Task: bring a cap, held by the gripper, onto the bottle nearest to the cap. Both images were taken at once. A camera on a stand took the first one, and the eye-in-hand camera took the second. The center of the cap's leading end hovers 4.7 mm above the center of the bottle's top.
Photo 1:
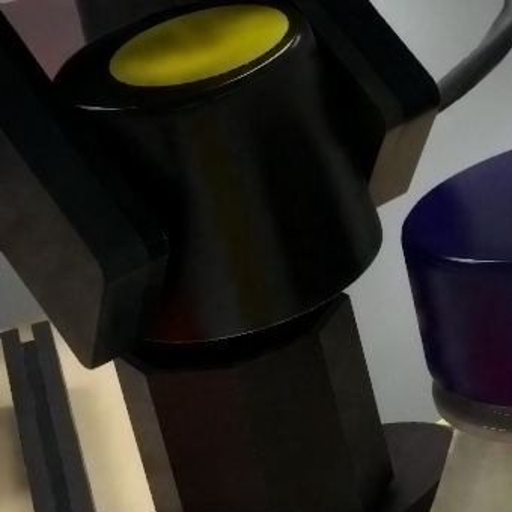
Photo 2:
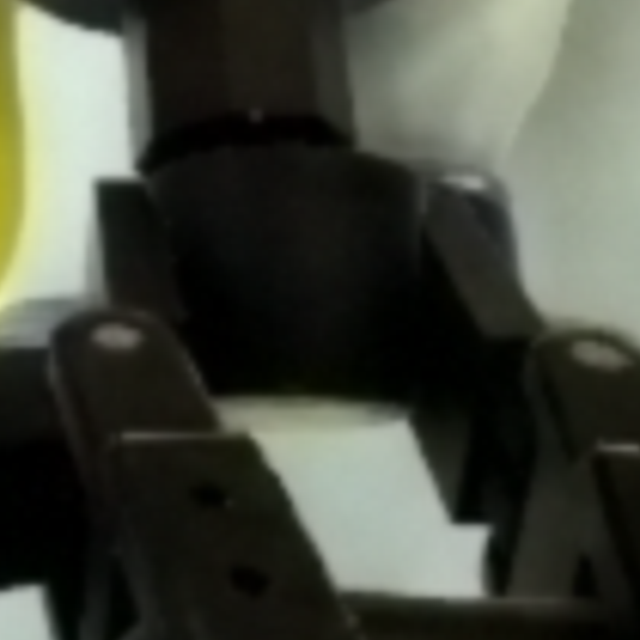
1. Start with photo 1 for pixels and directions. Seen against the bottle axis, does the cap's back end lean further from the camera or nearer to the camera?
nearer

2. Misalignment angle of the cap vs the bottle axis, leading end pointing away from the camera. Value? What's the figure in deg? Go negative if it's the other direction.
6.0

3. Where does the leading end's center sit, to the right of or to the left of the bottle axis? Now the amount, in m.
right, 0.003 m

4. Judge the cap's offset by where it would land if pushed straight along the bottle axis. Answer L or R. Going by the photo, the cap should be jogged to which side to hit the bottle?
L

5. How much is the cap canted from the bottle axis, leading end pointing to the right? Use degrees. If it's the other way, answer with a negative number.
1.6

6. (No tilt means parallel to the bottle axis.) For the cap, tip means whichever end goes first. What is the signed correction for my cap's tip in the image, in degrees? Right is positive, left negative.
-1.6°

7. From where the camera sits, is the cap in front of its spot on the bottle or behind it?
behind

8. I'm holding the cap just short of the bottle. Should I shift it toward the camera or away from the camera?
I should shift it toward the camera.
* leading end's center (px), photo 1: (241, 268)
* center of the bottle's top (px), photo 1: (230, 323)
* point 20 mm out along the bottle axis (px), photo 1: (184, 152)
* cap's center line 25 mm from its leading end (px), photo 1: (180, 61)
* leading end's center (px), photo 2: (281, 188)
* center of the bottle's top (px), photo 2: (243, 156)
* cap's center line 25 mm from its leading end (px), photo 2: (284, 404)
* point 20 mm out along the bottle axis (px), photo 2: (259, 320)
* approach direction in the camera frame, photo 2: [-0.04, -0.93, 0.37]
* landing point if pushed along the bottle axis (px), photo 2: (277, 150)
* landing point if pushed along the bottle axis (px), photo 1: (251, 307)

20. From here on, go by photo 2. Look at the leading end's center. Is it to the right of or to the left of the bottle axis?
right

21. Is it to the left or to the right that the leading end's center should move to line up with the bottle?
left
